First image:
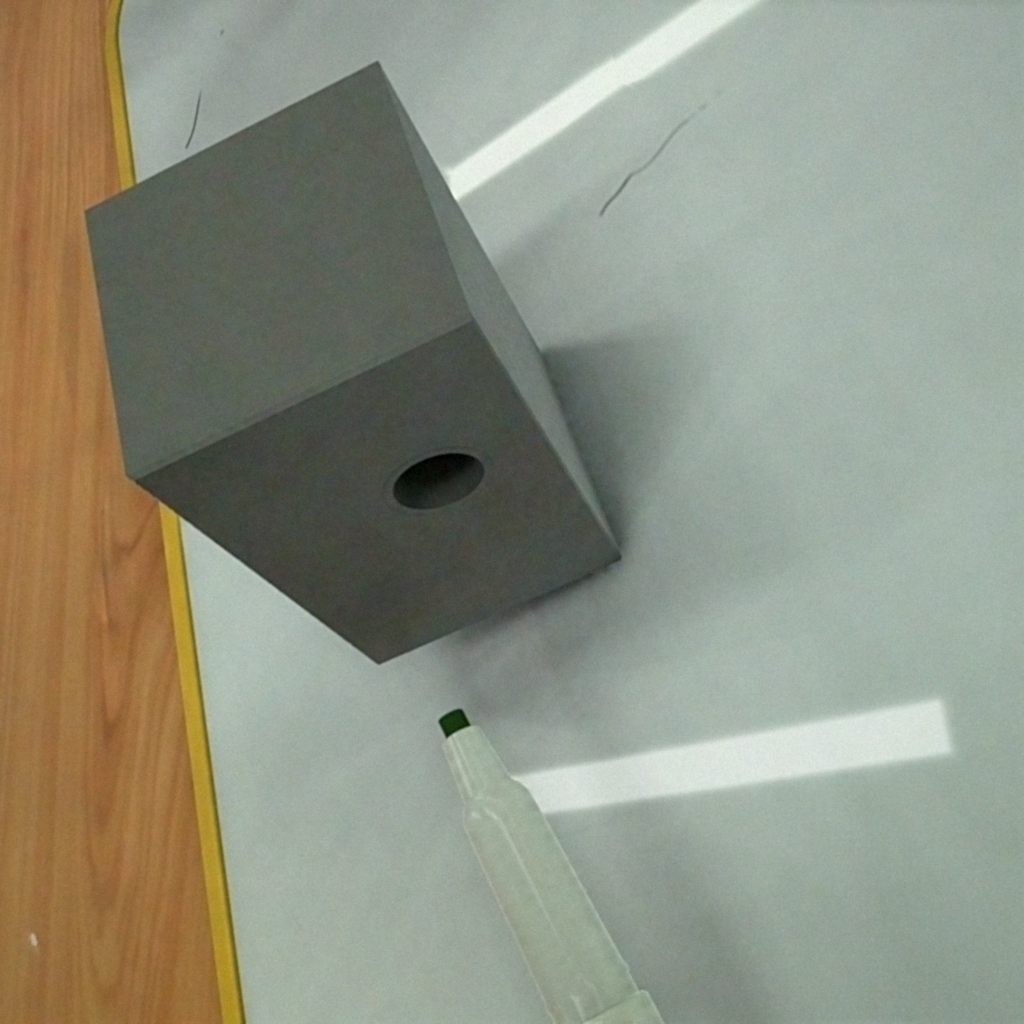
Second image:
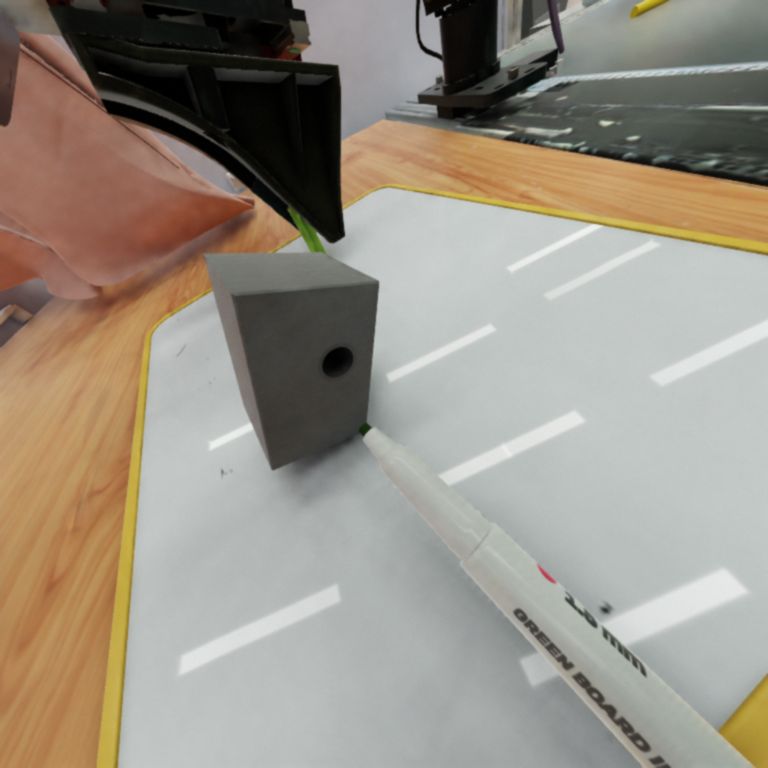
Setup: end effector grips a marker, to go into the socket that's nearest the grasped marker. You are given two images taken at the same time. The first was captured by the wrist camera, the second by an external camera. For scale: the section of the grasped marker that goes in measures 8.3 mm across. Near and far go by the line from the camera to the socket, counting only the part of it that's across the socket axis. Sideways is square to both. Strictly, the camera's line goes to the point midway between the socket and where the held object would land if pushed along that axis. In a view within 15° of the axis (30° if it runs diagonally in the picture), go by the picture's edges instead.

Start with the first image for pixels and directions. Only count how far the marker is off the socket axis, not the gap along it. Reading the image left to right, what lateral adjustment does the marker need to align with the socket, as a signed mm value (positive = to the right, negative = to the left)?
+6.2 mm
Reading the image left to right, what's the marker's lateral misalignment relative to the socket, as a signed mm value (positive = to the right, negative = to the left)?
-6.2 mm
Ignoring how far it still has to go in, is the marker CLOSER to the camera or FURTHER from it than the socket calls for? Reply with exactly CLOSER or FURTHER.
FURTHER
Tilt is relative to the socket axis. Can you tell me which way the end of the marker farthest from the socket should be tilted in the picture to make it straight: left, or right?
Left
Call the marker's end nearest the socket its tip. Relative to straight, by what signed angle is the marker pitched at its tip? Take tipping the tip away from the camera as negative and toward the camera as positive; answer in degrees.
+5°
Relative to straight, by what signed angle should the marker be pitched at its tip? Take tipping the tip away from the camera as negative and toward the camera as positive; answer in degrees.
-5°
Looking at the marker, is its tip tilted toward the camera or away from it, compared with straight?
toward
